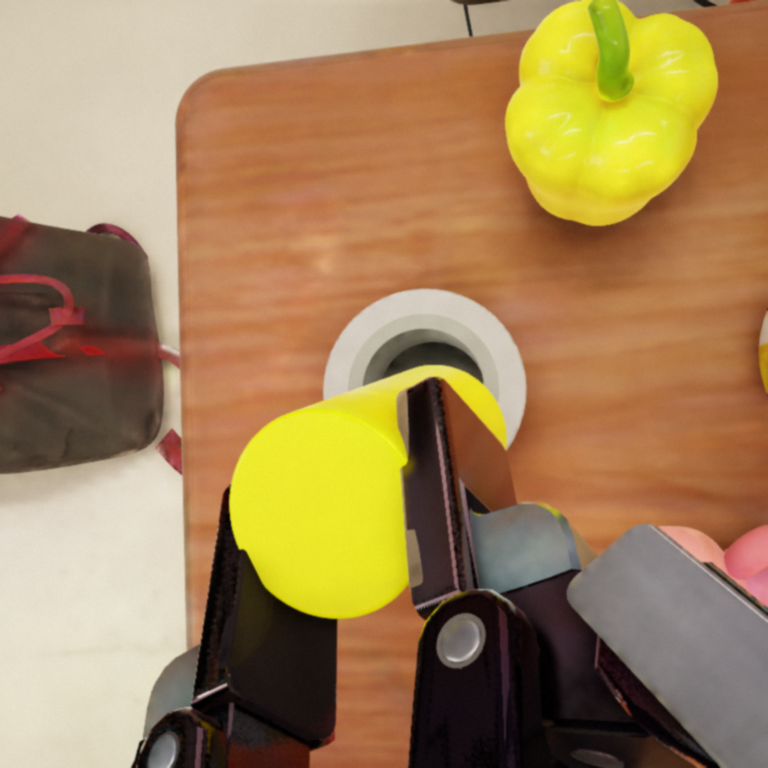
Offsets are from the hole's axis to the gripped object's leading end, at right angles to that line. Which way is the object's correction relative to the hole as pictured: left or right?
Left

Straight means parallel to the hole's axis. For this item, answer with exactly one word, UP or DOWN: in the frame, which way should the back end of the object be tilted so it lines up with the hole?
UP

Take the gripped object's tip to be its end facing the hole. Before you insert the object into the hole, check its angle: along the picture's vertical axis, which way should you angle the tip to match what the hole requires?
Down

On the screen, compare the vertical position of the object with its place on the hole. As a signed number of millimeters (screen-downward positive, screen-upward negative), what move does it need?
-12.2 mm

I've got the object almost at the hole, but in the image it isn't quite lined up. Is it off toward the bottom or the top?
bottom

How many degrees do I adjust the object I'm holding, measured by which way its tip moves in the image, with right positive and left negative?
-10.3°

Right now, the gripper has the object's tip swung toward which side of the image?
Right

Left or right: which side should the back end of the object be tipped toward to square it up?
Right
